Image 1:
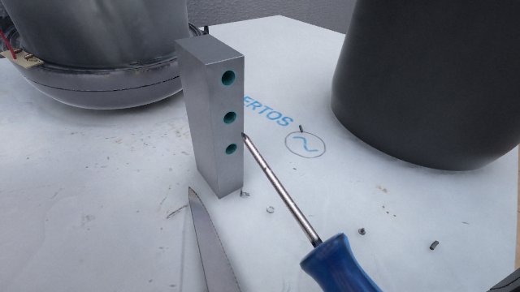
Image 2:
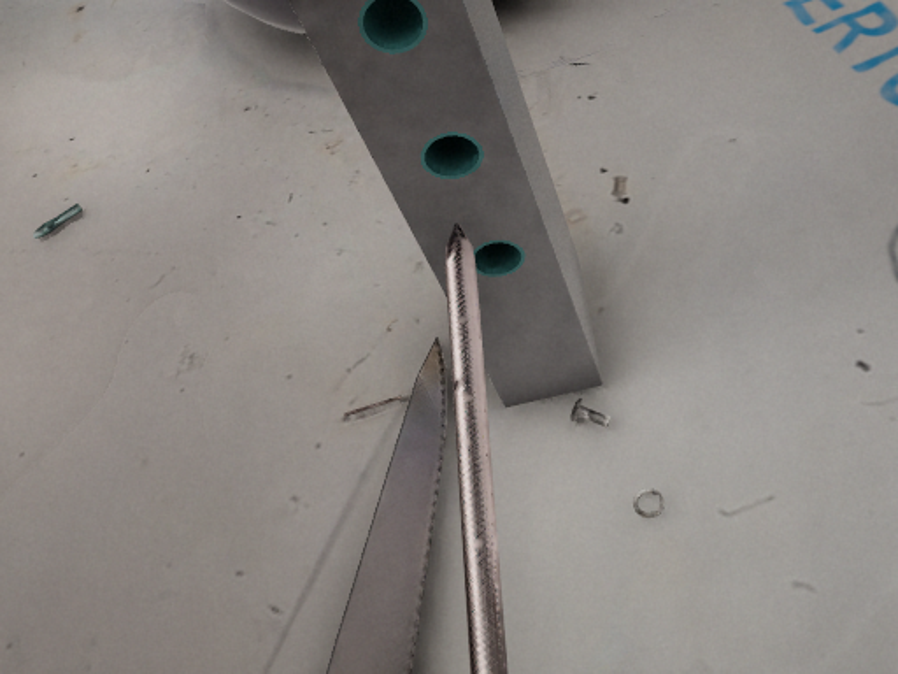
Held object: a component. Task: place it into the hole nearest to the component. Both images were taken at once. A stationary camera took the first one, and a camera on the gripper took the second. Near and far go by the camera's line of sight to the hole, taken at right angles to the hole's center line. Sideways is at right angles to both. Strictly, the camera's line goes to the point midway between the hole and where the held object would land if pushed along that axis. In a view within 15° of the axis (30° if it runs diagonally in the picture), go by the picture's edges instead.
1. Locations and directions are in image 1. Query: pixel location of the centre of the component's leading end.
x=241, y=132

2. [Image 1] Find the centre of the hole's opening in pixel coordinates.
x=229, y=117

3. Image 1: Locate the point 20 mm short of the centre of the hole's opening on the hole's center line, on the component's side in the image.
x=249, y=135

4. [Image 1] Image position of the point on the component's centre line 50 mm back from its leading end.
x=292, y=206

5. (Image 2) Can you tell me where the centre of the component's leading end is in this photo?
x=457, y=225

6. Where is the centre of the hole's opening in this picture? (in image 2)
x=451, y=156

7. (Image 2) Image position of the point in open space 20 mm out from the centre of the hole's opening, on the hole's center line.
x=458, y=245

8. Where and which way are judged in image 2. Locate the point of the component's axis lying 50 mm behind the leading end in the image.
x=479, y=552

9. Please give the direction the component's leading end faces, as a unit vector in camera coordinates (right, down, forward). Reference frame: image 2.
[-0.05, -0.90, 0.43]

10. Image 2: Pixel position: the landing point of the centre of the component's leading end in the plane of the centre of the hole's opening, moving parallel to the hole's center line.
x=452, y=166

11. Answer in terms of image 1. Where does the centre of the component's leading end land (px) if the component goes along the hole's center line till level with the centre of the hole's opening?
x=229, y=120

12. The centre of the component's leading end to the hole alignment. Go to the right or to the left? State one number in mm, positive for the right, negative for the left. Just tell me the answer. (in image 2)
0.0

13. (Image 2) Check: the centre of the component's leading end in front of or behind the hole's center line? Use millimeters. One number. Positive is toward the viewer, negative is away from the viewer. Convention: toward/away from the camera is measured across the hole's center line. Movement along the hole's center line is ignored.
-2.1

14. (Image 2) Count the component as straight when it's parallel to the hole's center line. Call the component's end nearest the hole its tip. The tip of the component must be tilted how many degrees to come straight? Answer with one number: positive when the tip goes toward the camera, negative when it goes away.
-13°

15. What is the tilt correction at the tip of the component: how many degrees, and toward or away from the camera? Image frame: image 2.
13° away from the camera
